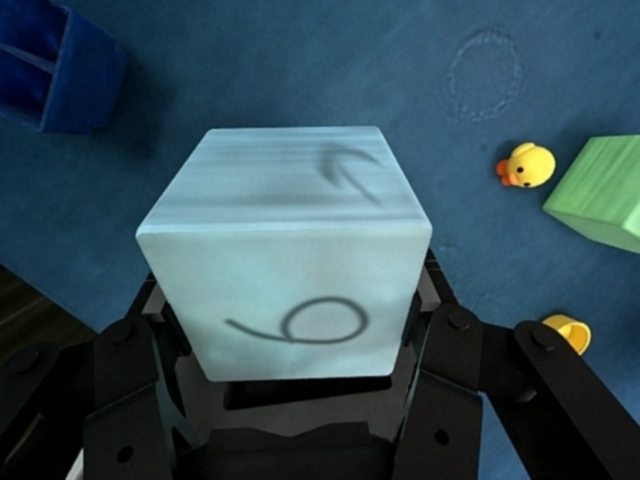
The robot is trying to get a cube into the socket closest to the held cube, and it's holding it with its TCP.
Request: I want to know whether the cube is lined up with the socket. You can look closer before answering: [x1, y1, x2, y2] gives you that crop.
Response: [130, 100, 510, 480]
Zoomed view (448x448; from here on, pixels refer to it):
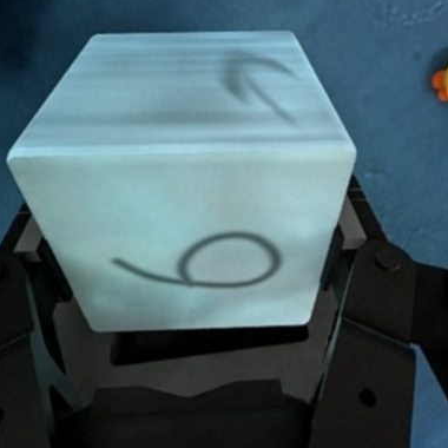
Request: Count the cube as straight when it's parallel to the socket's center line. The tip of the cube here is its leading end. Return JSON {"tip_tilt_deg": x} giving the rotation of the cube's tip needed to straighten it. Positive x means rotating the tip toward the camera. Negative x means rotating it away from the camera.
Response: {"tip_tilt_deg": -11}
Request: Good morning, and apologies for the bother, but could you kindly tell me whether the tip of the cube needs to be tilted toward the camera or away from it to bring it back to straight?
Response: Away
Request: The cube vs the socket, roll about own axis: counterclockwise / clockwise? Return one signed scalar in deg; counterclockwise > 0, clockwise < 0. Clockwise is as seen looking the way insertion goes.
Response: -5
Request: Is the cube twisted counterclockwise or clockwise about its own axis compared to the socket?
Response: Clockwise
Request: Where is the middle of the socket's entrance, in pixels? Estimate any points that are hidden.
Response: [203, 258]
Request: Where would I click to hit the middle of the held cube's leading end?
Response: [202, 242]
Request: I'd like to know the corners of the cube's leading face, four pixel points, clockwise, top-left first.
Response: [129, 184], [274, 181], [308, 326], [92, 334]
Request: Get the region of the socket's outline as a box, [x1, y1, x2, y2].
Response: [108, 182, 311, 367]
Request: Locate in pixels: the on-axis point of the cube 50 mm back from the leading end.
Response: [197, 137]
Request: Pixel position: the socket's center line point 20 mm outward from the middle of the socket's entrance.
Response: [202, 234]
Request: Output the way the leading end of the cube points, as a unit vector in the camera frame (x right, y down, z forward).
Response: [-0.01, 0.78, 0.63]
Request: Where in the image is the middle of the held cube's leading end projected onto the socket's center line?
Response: [203, 243]
